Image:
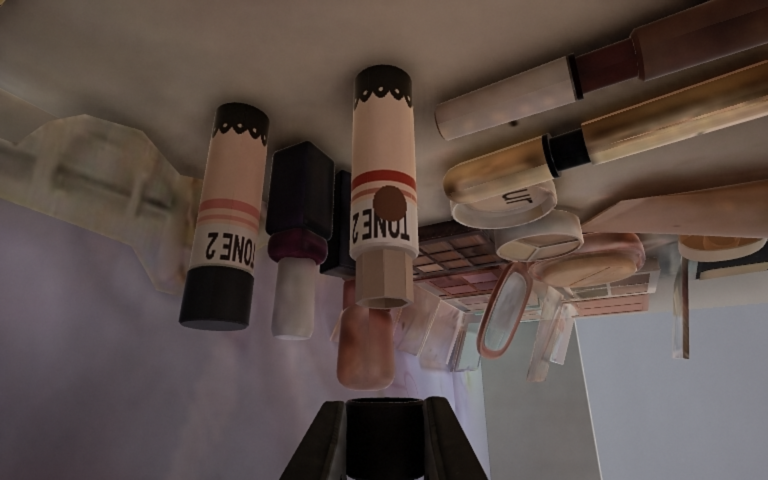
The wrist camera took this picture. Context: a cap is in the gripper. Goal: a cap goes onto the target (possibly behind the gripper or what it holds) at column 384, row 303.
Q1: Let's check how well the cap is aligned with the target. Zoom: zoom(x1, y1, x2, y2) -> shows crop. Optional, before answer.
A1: zoom(240, 170, 550, 480)
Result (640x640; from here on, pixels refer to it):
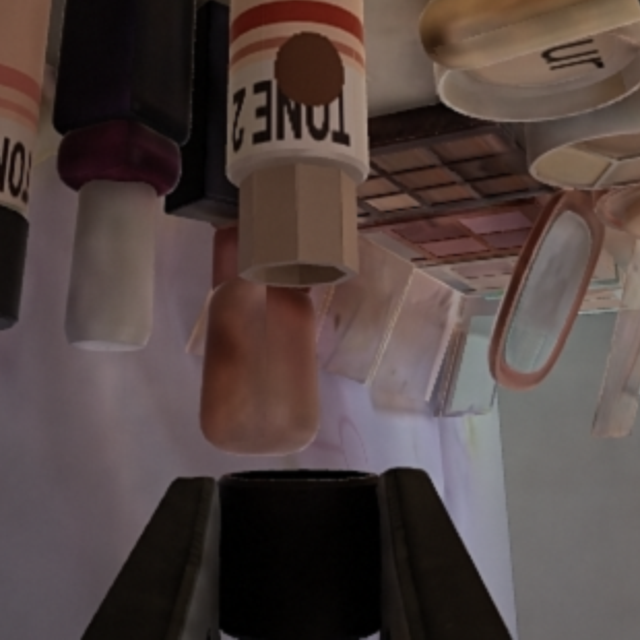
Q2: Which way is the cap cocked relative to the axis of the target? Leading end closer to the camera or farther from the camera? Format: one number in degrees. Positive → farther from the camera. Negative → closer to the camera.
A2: -5
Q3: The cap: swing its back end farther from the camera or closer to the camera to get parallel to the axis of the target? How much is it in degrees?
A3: 5° closer
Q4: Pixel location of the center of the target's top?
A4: (298,275)
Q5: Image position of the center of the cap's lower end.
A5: (299,474)
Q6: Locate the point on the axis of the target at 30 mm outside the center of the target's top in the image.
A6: (300,533)
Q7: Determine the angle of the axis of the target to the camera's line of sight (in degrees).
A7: 77
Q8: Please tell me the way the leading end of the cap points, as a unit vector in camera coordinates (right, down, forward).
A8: [-0.01, -0.96, 0.29]
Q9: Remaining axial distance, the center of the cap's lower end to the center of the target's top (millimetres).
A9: 24 mm
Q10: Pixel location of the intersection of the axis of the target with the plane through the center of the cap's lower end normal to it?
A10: (299,474)
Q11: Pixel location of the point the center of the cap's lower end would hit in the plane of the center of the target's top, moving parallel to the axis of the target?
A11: (298,277)
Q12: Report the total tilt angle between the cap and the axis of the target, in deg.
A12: 5
